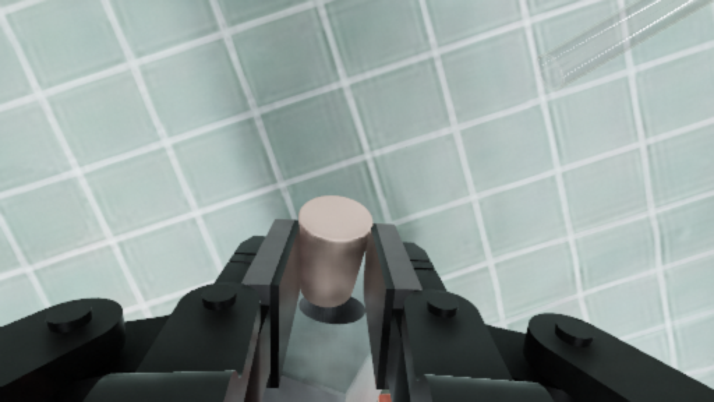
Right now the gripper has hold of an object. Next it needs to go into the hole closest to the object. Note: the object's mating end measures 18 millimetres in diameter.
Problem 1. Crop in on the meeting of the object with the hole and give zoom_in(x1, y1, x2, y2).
zoom_in(180, 182, 400, 402)
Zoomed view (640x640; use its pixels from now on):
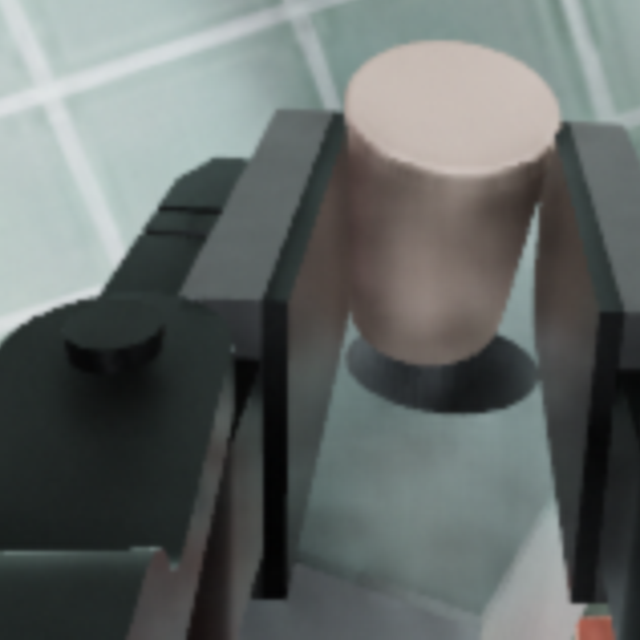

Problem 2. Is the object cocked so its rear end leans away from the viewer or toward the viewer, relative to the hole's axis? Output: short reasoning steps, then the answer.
If it were straight, the object would be seen about 65° from end-on
It's seen about 42° from end-on
Its rear end leans 65 - 42 = 23° toward the viewer, so its leading end points away from the viewer
Final answer: Toward

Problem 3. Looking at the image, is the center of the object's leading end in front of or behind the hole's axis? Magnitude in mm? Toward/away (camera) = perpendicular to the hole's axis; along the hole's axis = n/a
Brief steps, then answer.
Leading end at (425,305), hole at (442,363)
Gap along the axis ≈ 9.8 mm
Pushed straight in, it lands at (415,392)
Its miss has a component of 31.8 px toward the viewer
Scale that way ≈ 4.55 px/mm
Offset = 31.8 / 4.55 = 7.0 mm
Final answer: 7.0 mm in front
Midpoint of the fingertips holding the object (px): (445,245)
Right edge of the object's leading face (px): (503,315)
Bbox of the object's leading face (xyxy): [346, 248, 503, 369]
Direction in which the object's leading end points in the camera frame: [-0.14, 0.81, 0.58]
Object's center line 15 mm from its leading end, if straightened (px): (443,166)
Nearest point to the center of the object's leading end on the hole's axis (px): (453,281)
